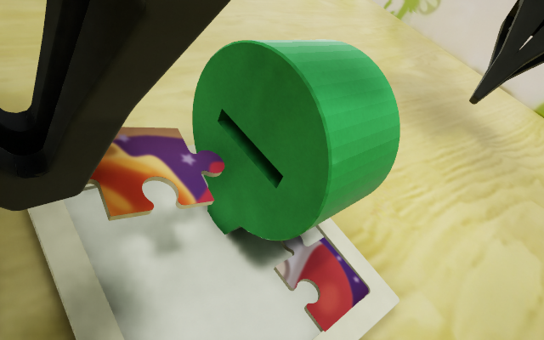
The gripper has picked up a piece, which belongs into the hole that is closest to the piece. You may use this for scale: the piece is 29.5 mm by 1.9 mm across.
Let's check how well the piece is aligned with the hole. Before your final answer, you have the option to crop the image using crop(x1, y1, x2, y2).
crop(40, 10, 320, 290)
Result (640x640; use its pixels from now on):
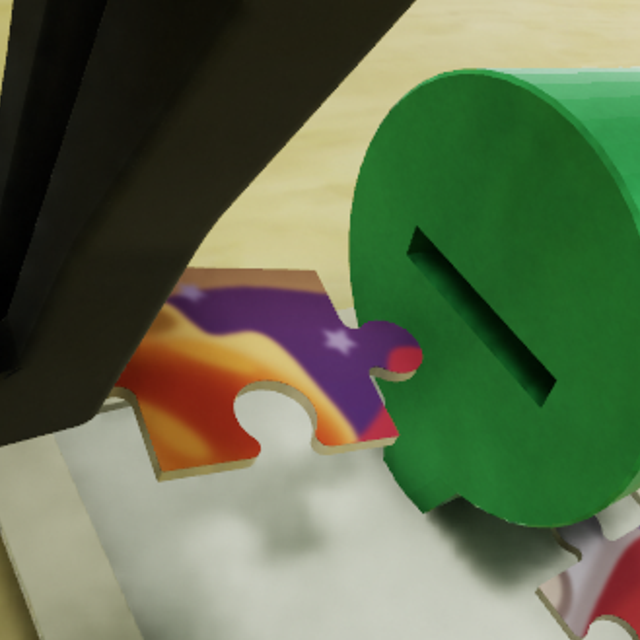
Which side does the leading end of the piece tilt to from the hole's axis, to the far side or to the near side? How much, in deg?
Far side, 2°
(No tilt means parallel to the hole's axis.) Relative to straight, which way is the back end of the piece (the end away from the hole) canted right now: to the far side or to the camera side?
Camera side
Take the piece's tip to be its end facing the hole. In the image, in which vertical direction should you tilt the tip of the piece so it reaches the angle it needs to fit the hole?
Up
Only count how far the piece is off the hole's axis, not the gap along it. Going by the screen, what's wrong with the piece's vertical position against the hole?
It's low
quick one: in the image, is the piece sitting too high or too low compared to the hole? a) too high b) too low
b
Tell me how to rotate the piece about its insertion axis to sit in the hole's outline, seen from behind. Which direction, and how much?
Counterclockwise, 5 degrees
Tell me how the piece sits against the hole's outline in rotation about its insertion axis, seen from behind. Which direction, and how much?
Clockwise, 5 degrees
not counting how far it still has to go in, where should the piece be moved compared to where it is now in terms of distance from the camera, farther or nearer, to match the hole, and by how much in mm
nearer, 7 mm
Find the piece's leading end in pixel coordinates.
(416, 348)
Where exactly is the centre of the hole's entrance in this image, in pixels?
(476, 313)
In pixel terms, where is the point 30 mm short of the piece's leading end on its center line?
(210, 361)
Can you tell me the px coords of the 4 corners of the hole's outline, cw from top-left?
(416, 224), (557, 380), (541, 408), (406, 255)
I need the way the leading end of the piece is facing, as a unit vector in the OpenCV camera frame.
[0.72, -0.06, 0.69]
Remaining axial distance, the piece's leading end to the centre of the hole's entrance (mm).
7 mm
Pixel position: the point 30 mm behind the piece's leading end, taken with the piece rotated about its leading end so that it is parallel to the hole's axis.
(217, 408)
